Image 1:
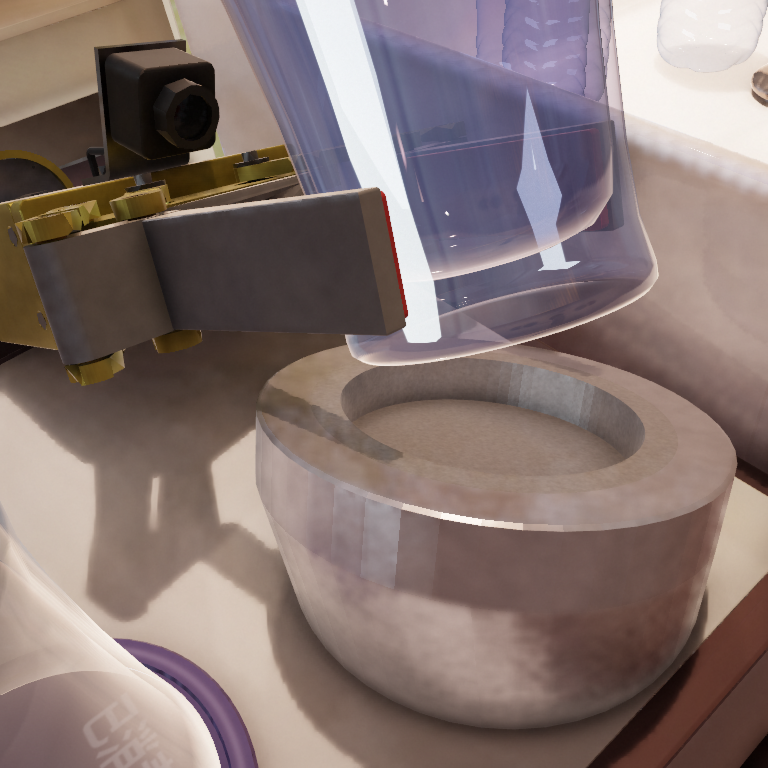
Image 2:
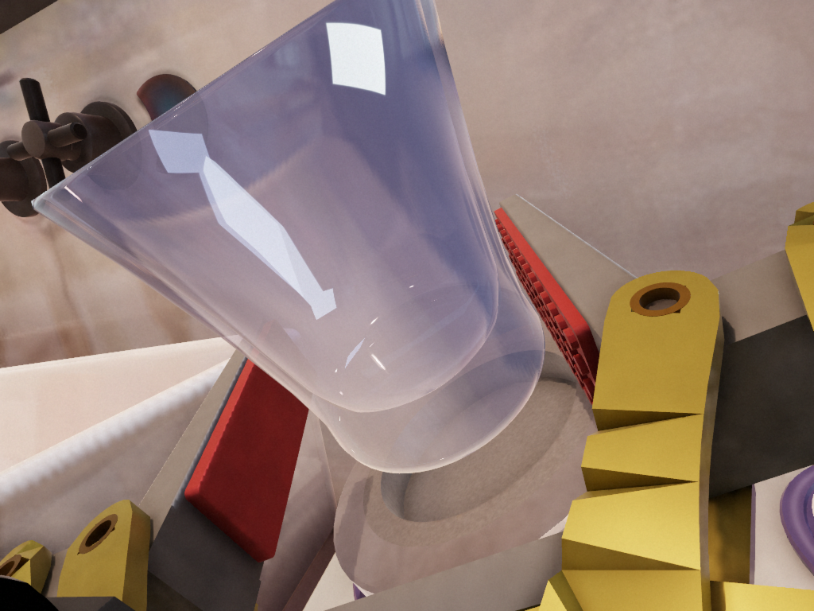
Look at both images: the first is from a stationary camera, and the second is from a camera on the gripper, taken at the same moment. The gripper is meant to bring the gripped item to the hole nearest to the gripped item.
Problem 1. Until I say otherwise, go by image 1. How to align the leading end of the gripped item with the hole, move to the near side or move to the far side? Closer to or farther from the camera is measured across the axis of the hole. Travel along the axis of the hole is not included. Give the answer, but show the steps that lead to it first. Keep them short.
Image 1: leading end at x=501, y=318, hole at x=490, y=406
Image 2: leading end at x=433, y=369, hole at x=470, y=423
Let g be the gap along the axis, d the offset away from image 1's camera, and s the offset to the right in image 1
s ≈ 0.0 mm
In image 1 it looks 18.0 mm out along the axis: 0.93 g + 0.36 d = 18.0
In image 2 it looks 0.8 mm across the axis (right is positive): -0.96 d - 0.29 s = 0.8
Solving: g = 19.7 mm, d = -0.8 mm
Answer: Far side
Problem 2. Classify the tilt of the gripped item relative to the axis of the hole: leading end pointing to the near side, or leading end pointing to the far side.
Near side
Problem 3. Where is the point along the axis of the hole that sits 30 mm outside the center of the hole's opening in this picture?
x=507, y=267
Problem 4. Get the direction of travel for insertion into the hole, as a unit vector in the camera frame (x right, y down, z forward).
[-0.07, 0.93, 0.35]
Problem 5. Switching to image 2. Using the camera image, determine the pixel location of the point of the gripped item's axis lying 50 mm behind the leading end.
x=333, y=225
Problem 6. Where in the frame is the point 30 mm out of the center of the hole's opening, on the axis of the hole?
x=408, y=342
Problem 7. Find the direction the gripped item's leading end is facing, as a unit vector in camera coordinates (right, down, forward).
[0.46, 0.70, 0.55]
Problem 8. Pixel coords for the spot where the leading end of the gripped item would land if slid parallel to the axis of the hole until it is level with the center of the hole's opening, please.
x=472, y=421
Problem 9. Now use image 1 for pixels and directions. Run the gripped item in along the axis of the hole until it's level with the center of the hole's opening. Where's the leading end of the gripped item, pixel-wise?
x=490, y=407
